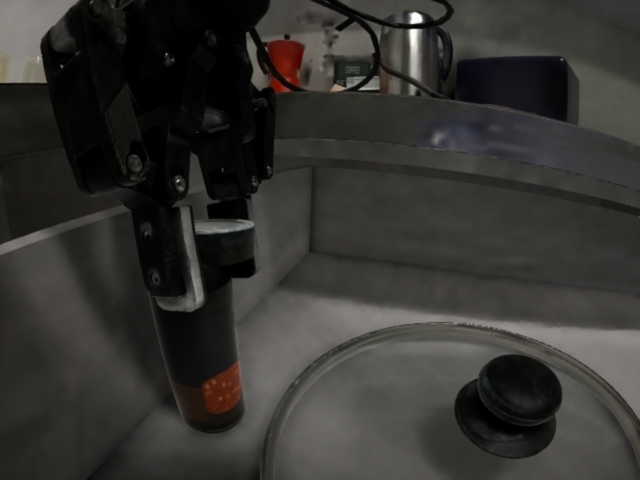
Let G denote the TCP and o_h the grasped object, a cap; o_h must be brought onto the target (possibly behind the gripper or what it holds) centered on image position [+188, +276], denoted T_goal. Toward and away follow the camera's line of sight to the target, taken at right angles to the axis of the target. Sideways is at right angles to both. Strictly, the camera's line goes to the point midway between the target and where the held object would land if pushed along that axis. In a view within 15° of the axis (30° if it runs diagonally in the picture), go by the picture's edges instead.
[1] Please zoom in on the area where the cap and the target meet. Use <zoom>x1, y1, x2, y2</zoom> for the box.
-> <zoom>110, 140, 340, 370</zoom>
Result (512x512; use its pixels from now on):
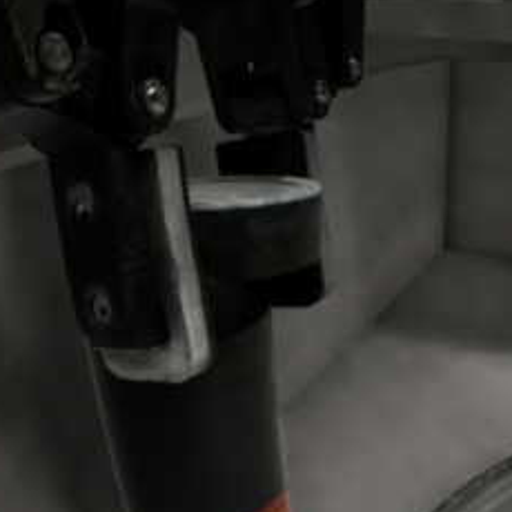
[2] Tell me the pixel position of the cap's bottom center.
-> (218, 256)
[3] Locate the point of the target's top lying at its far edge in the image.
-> (174, 267)
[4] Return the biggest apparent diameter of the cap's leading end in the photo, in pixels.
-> 209 px
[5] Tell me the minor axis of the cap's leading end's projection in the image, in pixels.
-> 47 px
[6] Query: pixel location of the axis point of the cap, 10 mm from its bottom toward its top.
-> (215, 203)
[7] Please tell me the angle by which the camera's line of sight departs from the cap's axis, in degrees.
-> 78°
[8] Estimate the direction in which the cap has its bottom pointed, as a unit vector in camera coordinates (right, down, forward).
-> [-0.01, 0.98, 0.18]
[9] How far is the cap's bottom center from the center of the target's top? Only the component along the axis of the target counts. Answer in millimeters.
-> 12.7 mm
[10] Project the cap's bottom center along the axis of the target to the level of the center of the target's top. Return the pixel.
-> (224, 317)
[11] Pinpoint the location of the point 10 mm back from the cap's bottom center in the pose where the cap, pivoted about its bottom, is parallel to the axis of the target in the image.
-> (215, 205)
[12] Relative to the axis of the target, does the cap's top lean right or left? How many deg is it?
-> Right, 1°
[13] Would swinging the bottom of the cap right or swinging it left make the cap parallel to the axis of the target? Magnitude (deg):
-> Right, 1°
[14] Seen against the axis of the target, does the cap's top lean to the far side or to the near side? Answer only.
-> Far side
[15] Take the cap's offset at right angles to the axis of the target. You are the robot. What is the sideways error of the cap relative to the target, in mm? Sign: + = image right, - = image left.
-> +9.6 mm
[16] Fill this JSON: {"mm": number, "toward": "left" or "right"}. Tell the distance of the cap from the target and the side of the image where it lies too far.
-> {"mm": 9.6, "toward": "right"}
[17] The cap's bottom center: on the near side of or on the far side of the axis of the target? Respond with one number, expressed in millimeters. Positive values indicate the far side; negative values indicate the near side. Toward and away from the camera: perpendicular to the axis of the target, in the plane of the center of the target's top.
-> -8.9
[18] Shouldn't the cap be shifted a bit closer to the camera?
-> No
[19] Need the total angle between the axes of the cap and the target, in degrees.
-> 8°
